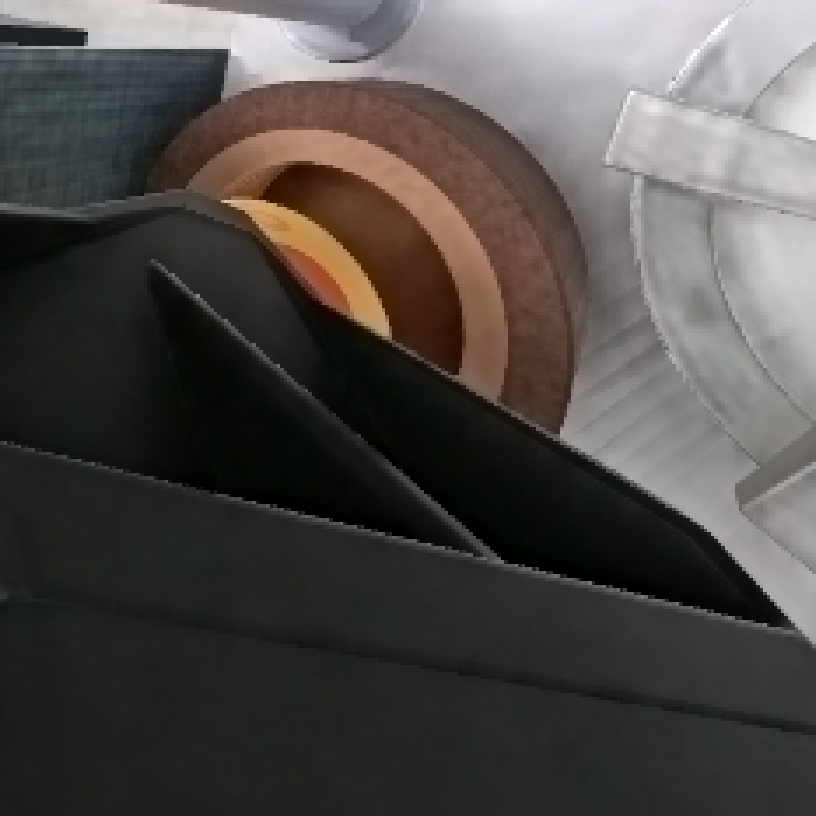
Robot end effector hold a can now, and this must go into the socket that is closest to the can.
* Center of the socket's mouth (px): [307, 305]
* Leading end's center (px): [250, 343]
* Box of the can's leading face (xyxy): [137, 199, 397, 498]
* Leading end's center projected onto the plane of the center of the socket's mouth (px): [297, 311]
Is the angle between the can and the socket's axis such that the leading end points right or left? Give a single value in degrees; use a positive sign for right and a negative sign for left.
2
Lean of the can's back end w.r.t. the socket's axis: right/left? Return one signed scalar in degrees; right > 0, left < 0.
-2
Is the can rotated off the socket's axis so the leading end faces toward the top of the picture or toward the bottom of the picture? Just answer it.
Down
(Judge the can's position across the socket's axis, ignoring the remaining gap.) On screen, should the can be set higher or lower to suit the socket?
higher
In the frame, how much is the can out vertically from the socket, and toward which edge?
2 mm, toward the bottom edge
